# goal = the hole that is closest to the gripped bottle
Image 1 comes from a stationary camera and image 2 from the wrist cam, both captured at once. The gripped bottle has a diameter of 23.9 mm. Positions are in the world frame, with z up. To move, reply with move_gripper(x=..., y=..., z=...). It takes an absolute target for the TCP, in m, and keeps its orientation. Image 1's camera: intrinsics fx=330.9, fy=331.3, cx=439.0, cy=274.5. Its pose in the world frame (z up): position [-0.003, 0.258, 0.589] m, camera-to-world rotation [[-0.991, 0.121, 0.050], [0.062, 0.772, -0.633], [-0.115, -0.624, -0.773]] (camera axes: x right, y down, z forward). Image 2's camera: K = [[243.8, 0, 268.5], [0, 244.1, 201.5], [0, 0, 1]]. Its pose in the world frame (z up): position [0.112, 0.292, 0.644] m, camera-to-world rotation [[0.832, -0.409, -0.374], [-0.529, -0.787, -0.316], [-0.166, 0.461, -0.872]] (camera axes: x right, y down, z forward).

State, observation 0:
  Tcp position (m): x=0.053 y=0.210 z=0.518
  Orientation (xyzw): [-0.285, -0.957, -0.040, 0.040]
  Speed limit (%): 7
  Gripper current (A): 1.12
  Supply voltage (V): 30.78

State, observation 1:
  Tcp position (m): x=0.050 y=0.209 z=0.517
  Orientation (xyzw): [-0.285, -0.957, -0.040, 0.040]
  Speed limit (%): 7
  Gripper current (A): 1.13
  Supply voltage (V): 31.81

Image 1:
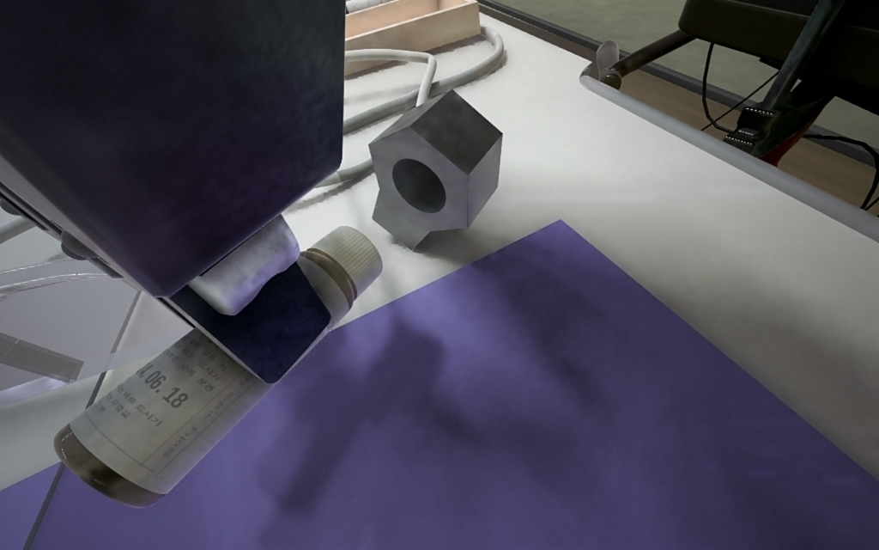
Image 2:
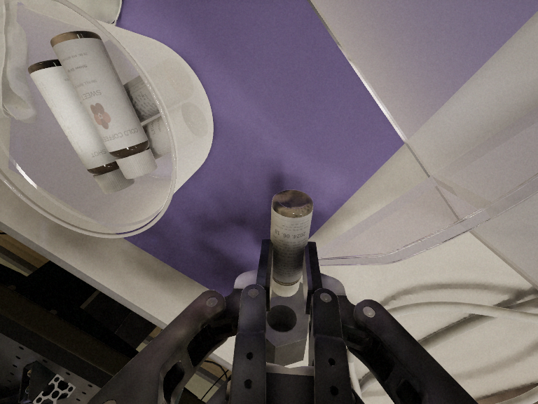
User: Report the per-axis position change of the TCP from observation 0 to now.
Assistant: x=-0.003 y=-0.001 z=-0.001
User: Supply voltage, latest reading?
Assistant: 31.81 V
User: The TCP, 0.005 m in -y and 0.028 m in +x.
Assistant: move_gripper(x=0.078, y=0.204, z=0.517)
